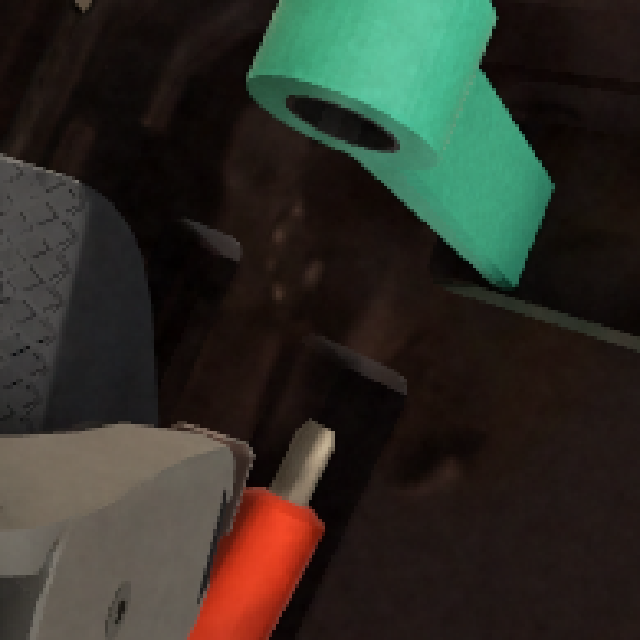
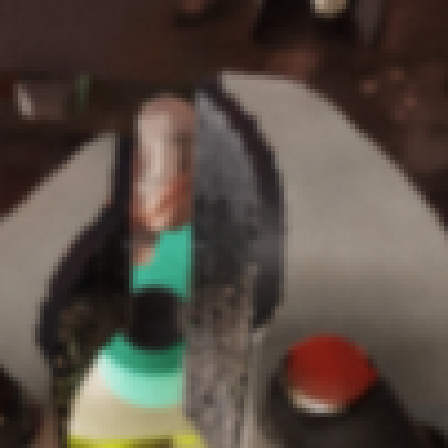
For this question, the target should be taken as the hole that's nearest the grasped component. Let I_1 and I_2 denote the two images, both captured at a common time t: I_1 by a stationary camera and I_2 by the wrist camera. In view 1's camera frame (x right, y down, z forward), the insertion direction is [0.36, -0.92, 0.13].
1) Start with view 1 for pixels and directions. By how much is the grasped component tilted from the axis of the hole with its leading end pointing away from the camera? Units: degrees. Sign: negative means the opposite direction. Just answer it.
-5

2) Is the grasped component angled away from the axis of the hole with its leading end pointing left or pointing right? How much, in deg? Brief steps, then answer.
Leading end at (213, 433)
10 mm back along its center line: (182, 529)
If it were straight, that would be at (175, 527)
The difference has a component of 7.8 px right
At about 10.21 px/mm, that's 7.8 / 10.21 = 0.8 mm
Its rear end leans asin(0.8 / 10) = 5° that way, so its leading end points left
Answer: 5° left

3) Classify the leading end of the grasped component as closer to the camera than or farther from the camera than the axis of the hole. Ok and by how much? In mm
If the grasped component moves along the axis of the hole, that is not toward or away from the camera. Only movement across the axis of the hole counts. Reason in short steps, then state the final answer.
View 1: leading end at (213, 433), hole at (342, 124)
View 2: leading end at (166, 210), hole at (153, 318)
Let g be the gap along the axis, d the offset away from view 1's camera, and s the offset to the right in view 1
s ≈ -0.2 mm
In view 1 it looks 33.2 mm out along the axis: 0.97 g + 0.26 d = 33.2
In view 2 it looks 2.1 mm across the axis (right is positive): 0.74 d - 0.67 s = 2.1
Solving: g = 33.5 mm, d = 2.7 mm
Answer: 2.7 mm farther

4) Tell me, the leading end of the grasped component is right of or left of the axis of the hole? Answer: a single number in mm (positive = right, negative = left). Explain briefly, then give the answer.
Leading end at (213, 433), hole at (342, 124)
Gap along the axis ≈ 33.6 mm
Pushed straight in, it lands at (338, 130)
Its miss has a component of 2.2 px left
Scale that way ≈ 9.92 px/mm
Offset = 2.2 / 9.92 = 0.2 mm
Answer: -0.2

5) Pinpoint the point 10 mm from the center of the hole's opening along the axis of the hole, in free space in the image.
(305, 214)

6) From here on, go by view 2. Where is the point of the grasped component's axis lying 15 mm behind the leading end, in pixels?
(167, 140)

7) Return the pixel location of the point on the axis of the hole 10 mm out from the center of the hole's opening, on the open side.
(153, 293)

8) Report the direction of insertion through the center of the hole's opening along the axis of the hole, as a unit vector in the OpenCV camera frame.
[0.01, 0.67, 0.74]

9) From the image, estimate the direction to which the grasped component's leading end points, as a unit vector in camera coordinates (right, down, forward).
[0.00, 0.75, 0.66]

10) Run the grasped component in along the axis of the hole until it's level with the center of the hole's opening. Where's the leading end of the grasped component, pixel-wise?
(165, 309)
